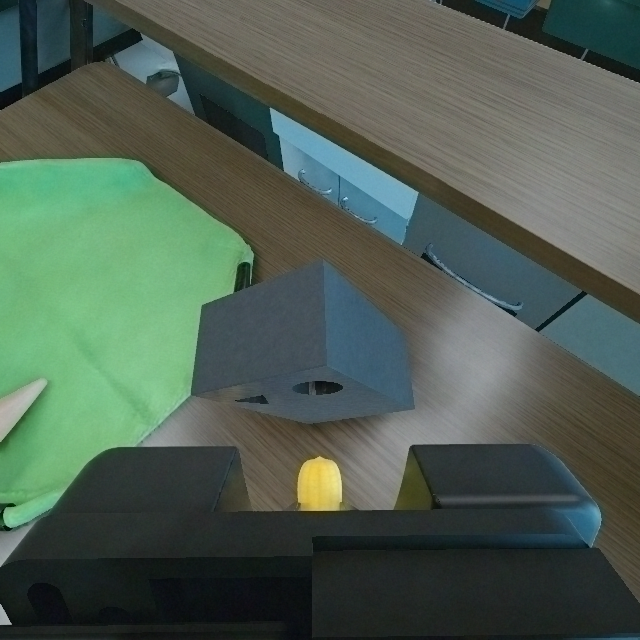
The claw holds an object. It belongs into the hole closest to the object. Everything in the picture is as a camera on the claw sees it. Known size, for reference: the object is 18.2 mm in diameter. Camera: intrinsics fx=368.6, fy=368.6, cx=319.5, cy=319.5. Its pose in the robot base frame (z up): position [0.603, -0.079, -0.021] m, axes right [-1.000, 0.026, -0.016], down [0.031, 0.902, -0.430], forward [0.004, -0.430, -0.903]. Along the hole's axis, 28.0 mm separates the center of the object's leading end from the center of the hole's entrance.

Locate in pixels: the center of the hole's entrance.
[317, 388]
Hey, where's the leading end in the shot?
[319, 456]
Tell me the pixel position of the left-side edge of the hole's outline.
[291, 389]
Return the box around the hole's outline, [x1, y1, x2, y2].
[291, 381, 342, 394]
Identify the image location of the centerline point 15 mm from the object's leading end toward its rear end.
[319, 495]
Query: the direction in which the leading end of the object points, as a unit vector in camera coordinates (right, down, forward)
[-0.01, -0.97, 0.23]
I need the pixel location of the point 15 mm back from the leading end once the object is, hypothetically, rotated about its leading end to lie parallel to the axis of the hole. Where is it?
[320, 496]
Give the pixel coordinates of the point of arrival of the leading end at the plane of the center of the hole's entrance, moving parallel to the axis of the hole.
[317, 390]
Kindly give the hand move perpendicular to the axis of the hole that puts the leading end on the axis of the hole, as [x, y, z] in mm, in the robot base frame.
[0.1, 0.0, 2.8]
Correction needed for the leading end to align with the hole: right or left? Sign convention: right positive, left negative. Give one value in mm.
-0.1
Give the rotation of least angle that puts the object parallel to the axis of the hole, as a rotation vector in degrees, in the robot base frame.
[12, 0, 1]
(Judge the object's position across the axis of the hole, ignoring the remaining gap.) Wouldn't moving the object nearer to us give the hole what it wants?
Yes
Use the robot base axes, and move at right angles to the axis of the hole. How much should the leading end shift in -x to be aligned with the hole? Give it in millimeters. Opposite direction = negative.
-0.1
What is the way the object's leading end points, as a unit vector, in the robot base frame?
[-0.02, -0.98, 0.21]
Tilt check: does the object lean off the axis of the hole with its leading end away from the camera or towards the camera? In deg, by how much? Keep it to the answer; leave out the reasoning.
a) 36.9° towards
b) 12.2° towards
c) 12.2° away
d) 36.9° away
b
